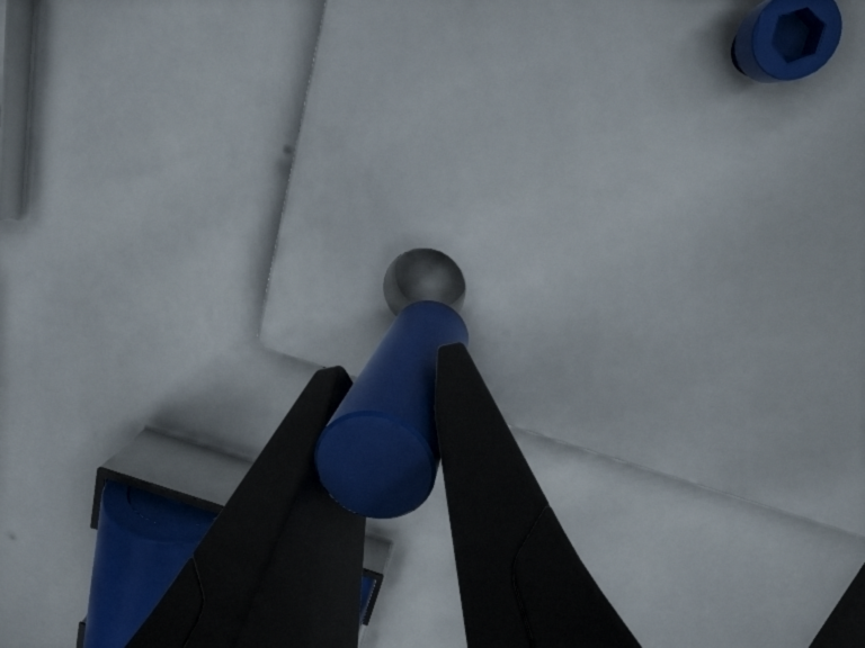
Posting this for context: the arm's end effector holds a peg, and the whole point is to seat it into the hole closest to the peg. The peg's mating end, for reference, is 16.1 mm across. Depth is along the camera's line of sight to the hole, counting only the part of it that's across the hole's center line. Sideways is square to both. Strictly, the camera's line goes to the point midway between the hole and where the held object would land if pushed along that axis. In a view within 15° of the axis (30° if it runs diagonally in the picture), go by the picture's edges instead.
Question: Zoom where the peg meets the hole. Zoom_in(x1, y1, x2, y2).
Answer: zoom_in(230, 200, 550, 520)
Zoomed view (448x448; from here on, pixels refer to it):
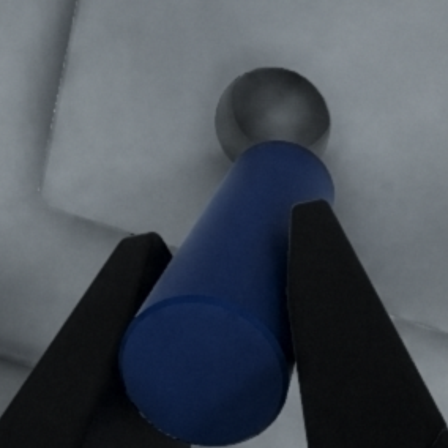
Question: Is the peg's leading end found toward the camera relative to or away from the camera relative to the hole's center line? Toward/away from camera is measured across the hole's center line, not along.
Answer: Away
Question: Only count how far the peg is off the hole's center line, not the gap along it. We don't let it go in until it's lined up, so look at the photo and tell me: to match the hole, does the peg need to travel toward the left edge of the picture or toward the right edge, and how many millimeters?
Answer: Toward the left edge, 4.8 mm
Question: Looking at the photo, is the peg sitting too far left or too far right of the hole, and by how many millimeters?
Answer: Too far right, 4.8 mm
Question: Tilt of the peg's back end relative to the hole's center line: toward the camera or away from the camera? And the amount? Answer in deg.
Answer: 1° away
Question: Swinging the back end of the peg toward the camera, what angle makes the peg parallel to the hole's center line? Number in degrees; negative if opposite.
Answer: 1
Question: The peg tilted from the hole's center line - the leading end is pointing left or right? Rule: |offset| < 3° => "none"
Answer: none
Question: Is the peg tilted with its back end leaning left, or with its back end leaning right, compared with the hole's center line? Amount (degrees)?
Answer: 1° left
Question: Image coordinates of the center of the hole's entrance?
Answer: (272, 124)
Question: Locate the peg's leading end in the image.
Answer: (280, 192)
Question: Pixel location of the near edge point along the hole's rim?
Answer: (293, 71)
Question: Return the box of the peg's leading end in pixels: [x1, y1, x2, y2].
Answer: [226, 139, 334, 242]
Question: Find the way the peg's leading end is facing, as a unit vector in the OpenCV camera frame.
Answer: [0.14, -0.32, 0.94]
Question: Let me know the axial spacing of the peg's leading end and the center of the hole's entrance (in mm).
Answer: 2.8
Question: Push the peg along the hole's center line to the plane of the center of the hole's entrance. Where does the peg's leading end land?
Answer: (282, 185)
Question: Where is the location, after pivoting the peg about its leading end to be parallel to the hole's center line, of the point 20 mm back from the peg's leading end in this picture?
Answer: (261, 245)
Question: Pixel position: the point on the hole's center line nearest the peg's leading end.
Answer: (269, 129)
